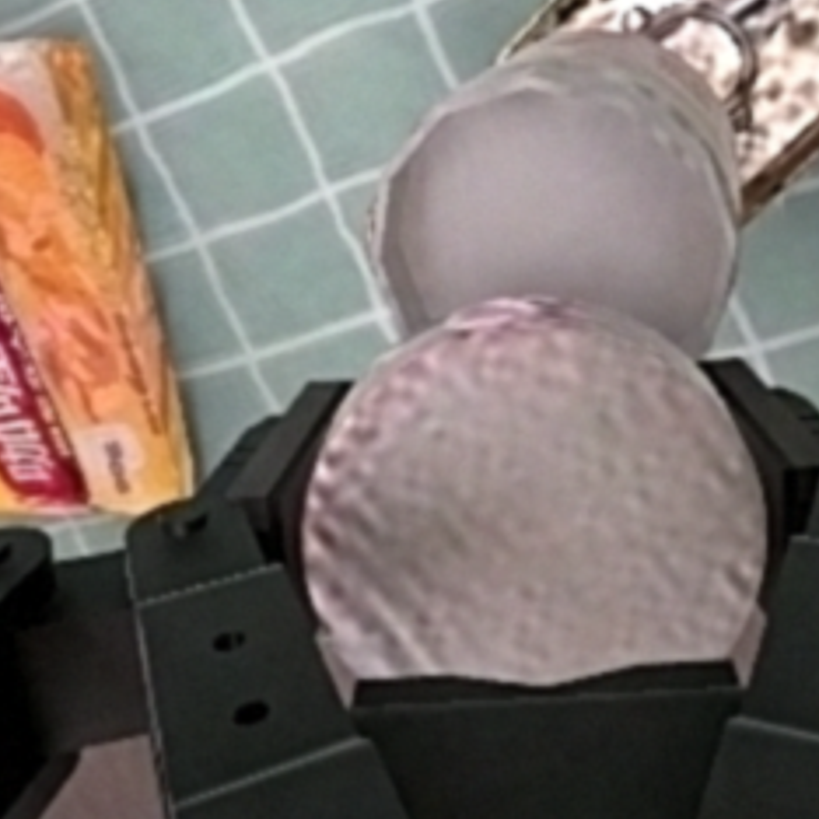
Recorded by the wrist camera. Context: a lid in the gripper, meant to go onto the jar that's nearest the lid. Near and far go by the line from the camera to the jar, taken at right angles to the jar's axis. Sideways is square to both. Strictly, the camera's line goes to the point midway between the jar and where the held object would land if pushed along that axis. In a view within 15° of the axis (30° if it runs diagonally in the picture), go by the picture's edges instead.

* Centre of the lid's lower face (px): (532, 502)
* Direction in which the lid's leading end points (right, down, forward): [-0.01, -0.18, 0.98]
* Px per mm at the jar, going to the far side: 7.0
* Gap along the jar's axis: 13.1 mm
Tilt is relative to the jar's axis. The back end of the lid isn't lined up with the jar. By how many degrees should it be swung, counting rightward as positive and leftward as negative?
-11.3°
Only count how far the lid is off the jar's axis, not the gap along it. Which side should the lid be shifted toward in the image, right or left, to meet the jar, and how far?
Left, 11.7 mm
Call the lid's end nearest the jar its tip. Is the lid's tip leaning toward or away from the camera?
It's leaning away from the camera.
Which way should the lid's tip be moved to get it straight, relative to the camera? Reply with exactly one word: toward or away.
toward
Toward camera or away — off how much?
25.1 mm away from the camera.
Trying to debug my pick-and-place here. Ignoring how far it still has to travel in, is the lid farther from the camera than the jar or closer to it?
Farther
